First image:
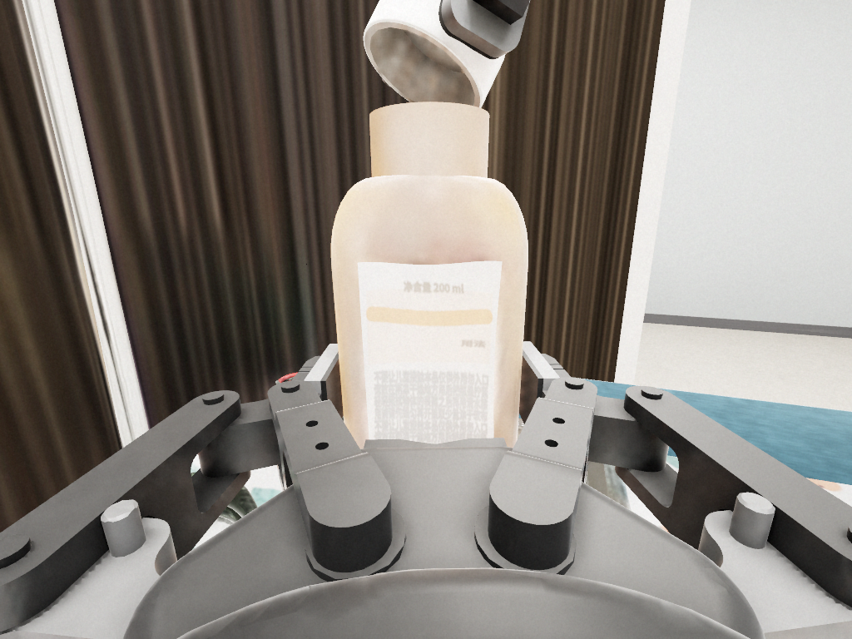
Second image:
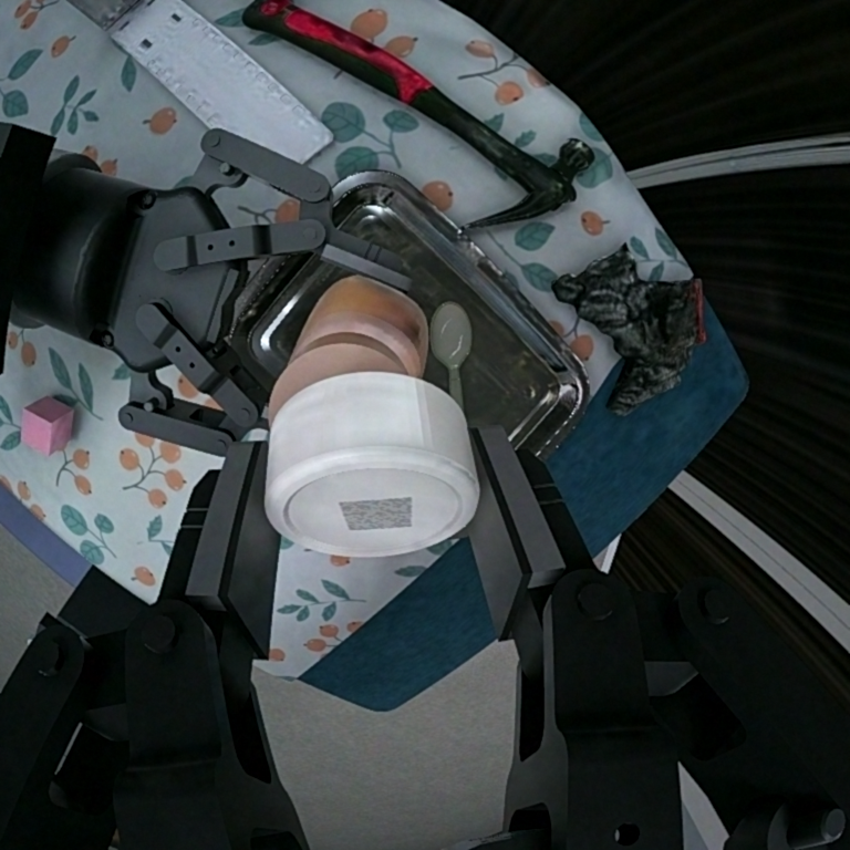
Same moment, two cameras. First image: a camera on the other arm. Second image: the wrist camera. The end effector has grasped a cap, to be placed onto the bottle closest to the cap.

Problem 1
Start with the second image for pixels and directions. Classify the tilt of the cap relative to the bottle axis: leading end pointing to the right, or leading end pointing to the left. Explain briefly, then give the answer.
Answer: Leading end at [369, 442]
10 mm back along its center line: [371, 482]
If it were straight, that would be at [370, 462]
The difference has a component of 2.8 px to the right
At about 5.18 px/mm, that's 2.8 / 5.18 = 0.5 mm
Its back end leans asin(0.5 / 10) = 3° that way, so its leading end points to the left
=> left
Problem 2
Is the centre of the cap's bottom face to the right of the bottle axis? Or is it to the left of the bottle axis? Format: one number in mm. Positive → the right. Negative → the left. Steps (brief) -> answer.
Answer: Leading end at [369, 442], bottle at [344, 420]
Gap along the axis ≈ 12.7 mm
Pushed straight on, it lands at [368, 421]
Its miss has a component of 24.2 px to the right
Scale that way ≈ 4.21 px/mm
Offset = 24.2 / 4.21 = 5.7 mm
=> 5.7
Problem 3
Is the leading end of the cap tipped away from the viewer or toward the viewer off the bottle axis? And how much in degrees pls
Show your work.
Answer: If it were straight, the cap would be seen about 23° from end-on
It's seen about 53° from end-on
Its back end leans 53 - 23 = 30° away from the viewer, so its leading end points toward the viewer
=> toward, 30°
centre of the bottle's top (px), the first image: [429, 117]
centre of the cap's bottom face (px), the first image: [422, 76]
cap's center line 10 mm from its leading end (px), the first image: [436, 47]
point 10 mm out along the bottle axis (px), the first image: [428, 81]
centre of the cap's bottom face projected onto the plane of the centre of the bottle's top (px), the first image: [422, 121]
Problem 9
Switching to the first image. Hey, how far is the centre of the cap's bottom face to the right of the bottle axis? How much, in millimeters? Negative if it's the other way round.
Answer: -2.0
